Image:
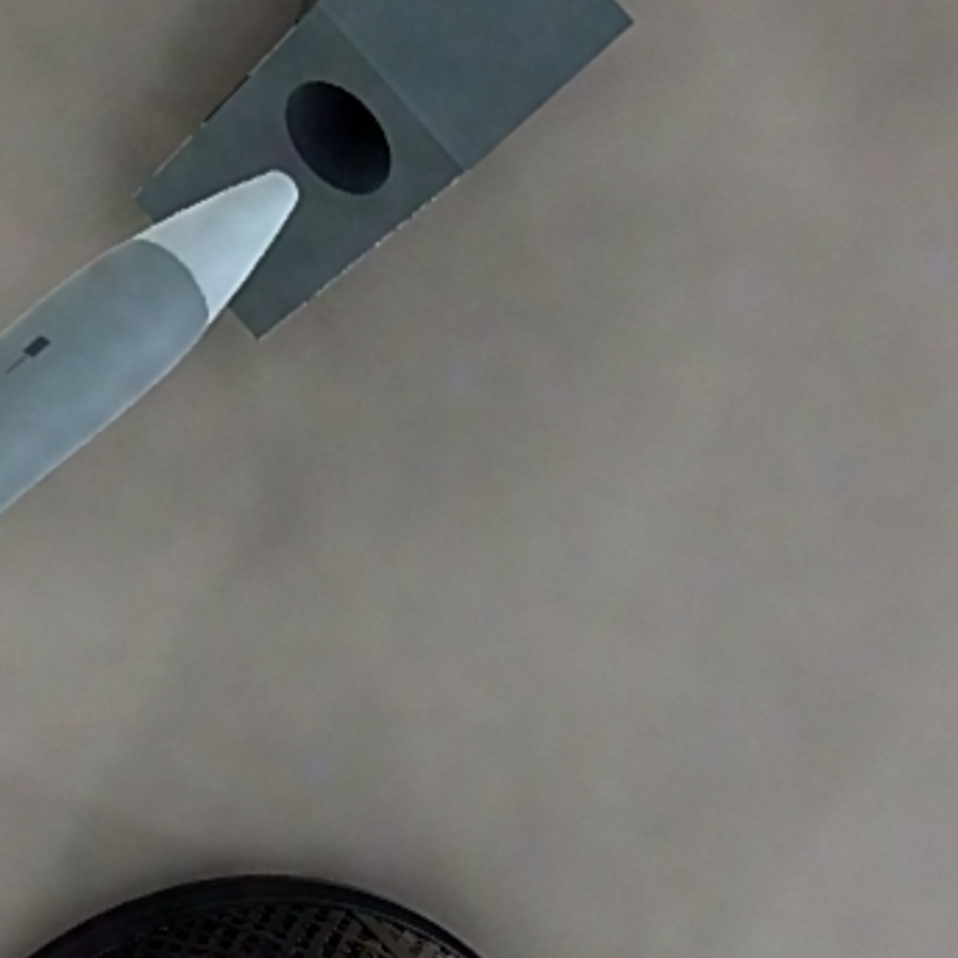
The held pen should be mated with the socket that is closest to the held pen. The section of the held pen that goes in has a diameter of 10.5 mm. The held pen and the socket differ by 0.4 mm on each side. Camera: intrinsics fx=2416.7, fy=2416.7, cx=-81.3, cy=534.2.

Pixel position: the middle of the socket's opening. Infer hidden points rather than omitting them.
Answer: [337, 138]
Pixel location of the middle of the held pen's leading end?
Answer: [283, 187]
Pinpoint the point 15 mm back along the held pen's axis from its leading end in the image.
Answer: [167, 284]
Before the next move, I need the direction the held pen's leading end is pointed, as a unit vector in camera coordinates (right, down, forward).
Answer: [0.69, -0.59, 0.42]
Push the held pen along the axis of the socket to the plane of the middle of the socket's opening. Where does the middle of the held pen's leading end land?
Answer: [355, 125]
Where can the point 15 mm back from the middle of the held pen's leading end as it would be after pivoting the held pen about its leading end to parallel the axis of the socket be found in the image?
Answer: [168, 285]
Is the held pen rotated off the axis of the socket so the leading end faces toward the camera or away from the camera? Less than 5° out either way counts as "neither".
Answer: neither
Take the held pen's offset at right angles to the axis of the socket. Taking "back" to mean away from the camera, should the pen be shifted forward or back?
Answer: back
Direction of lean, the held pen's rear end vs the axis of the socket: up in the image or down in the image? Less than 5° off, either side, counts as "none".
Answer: none
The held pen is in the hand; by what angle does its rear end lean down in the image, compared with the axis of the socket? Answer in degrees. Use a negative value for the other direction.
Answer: -1
